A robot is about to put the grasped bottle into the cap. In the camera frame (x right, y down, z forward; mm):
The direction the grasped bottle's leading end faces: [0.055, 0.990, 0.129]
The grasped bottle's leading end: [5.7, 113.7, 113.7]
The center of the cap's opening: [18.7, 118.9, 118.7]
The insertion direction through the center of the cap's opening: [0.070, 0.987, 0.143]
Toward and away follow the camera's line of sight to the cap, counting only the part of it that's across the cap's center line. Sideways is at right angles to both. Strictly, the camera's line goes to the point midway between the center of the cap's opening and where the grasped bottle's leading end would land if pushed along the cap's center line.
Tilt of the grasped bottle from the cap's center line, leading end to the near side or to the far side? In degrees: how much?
Near side, 1 degree
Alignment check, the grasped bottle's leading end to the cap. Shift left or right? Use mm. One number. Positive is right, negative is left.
+12.5
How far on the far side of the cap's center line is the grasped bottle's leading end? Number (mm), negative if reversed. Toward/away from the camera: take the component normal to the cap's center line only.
-4.6
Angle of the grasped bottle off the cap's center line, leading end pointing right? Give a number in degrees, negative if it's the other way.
-1
